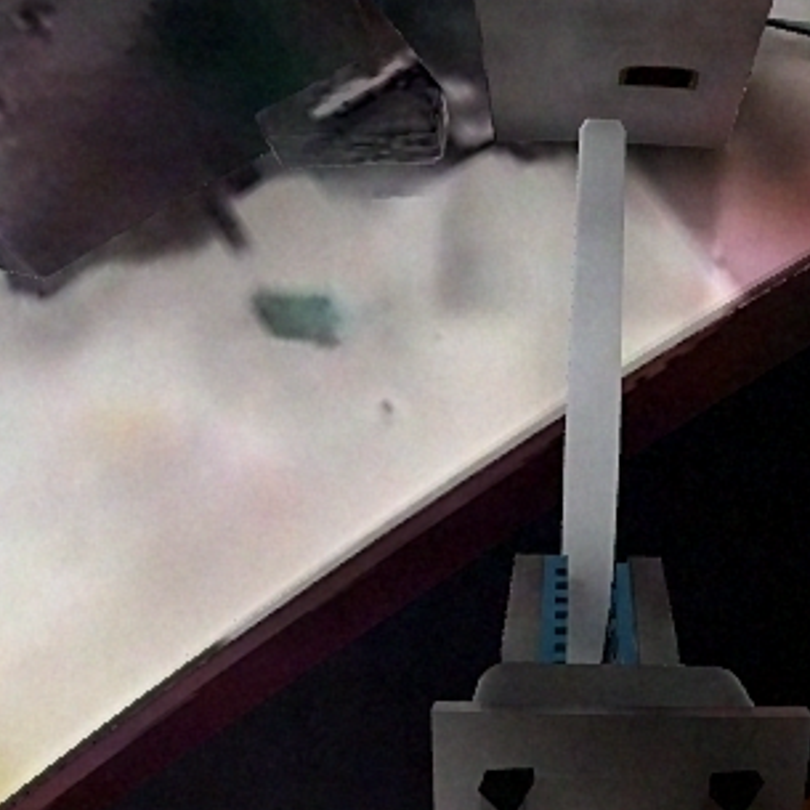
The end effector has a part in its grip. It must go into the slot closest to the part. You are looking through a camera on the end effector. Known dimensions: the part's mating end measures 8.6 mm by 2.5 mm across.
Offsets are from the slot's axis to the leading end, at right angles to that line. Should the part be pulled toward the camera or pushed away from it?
pulled

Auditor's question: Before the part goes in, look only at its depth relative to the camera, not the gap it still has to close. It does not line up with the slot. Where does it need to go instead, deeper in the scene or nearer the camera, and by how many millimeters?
Nearer the camera, 1.8 mm

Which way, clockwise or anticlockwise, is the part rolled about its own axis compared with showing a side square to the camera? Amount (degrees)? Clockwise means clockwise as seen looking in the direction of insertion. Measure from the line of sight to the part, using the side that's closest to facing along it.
2 deg clockwise

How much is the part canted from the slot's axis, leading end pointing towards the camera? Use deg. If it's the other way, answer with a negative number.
16

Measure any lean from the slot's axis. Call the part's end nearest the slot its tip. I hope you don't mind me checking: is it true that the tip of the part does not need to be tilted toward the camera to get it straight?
Yes

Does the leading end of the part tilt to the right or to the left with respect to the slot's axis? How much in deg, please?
1 deg right

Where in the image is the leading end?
[602, 120]

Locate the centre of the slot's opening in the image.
[658, 77]

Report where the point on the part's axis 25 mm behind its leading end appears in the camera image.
[599, 254]

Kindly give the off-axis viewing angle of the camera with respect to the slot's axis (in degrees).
54

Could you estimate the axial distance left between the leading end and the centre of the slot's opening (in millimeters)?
8.7

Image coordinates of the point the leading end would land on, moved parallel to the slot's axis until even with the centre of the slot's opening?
[602, 82]

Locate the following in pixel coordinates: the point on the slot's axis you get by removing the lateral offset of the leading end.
[660, 115]
